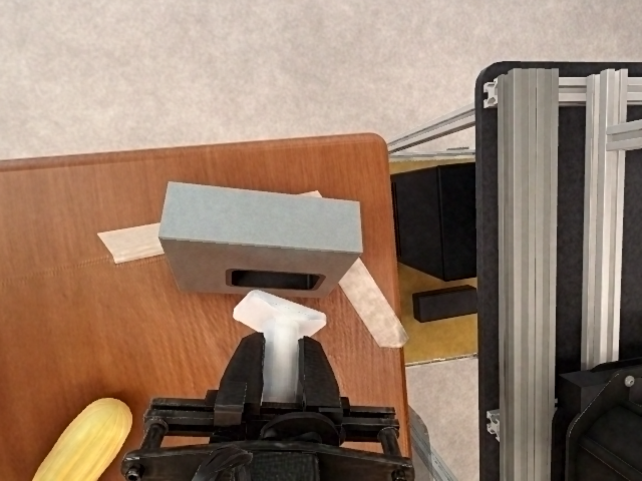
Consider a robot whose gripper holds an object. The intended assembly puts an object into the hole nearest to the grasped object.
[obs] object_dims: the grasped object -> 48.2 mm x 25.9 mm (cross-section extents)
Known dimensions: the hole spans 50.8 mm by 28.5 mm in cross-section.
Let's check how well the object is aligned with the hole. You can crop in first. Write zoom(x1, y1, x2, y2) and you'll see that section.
zoom(180, 240, 380, 440)
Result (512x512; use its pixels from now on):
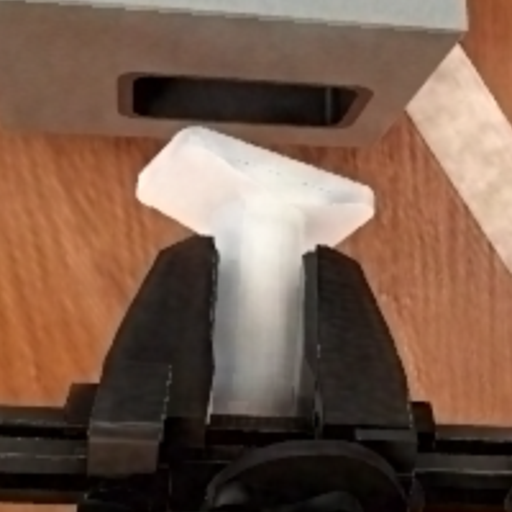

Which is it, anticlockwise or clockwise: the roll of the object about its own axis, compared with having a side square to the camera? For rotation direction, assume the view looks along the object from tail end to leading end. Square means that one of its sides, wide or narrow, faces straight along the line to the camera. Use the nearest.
Clockwise

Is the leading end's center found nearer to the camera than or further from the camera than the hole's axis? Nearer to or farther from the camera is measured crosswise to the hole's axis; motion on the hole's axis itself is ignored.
Nearer

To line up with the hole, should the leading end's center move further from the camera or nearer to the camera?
Further

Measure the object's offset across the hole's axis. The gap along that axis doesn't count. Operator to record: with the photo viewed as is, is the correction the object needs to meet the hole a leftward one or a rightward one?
Leftward

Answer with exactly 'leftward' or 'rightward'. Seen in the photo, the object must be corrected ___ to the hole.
leftward

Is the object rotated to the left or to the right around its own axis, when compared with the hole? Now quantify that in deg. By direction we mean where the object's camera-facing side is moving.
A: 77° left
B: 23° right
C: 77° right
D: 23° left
B

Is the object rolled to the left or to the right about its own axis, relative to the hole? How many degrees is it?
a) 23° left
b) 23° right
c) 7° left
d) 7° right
b

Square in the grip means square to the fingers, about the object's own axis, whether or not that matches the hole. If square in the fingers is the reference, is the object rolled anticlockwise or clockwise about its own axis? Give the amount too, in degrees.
27° clockwise

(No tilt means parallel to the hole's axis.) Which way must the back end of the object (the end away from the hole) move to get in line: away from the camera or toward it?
Away from the camera

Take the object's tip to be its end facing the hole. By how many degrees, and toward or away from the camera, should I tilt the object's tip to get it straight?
18 degrees, toward the camera.
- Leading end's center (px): (258, 184)
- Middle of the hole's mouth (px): (243, 103)
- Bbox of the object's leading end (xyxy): [132, 119, 381, 239]
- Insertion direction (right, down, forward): [-0.01, -0.90, 0.43]
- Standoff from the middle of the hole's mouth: 21.1 mm
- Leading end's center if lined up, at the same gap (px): (239, 192)
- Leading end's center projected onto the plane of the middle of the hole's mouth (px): (261, 93)
